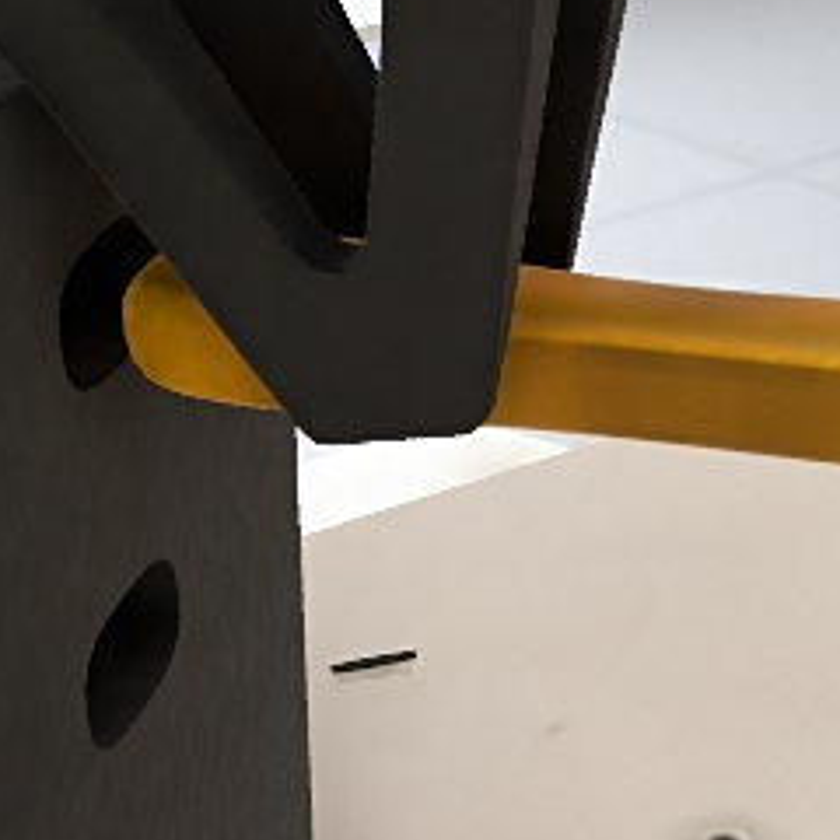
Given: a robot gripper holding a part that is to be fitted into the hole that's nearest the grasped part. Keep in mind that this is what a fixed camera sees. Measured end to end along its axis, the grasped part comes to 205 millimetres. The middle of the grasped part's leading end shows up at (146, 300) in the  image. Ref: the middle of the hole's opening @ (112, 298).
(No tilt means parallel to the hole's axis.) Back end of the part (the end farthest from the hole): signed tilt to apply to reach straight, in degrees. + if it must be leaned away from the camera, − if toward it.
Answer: 3°
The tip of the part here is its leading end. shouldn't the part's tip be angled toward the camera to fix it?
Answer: yes
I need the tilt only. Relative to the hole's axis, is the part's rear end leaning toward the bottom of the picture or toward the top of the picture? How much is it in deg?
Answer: down, 1 degree
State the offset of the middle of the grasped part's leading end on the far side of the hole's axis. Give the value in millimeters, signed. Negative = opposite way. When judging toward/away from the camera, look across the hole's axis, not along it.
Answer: 0.5
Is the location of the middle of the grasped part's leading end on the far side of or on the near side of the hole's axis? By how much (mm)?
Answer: far side, 0.5 mm
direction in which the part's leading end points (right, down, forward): [-0.95, -0.07, 0.32]
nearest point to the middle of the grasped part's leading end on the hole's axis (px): (144, 301)
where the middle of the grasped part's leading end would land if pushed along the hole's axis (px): (115, 297)
